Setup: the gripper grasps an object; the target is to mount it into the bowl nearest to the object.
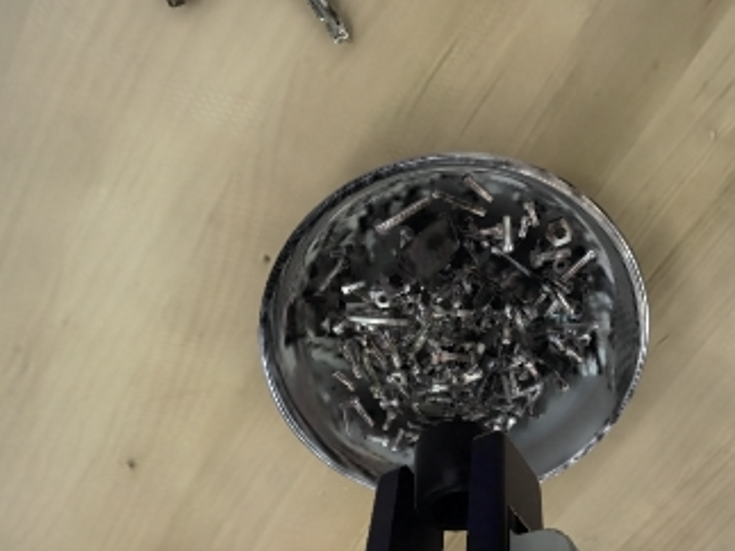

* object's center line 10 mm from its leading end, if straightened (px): [456, 473]
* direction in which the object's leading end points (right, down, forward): [-0.10, -0.61, 0.79]
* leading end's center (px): [455, 446]
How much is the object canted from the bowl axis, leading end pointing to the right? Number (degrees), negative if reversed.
-2
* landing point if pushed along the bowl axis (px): [454, 319]
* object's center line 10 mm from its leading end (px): [458, 481]
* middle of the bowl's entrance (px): [458, 352]
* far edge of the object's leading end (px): [456, 472]
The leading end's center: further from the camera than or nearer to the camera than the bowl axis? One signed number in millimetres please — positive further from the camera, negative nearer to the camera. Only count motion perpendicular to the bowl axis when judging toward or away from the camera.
-13
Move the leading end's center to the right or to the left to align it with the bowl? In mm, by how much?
right, 1 mm
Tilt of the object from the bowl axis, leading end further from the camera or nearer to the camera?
nearer
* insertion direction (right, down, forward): [-0.07, -0.38, 0.92]
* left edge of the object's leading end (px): [413, 449]
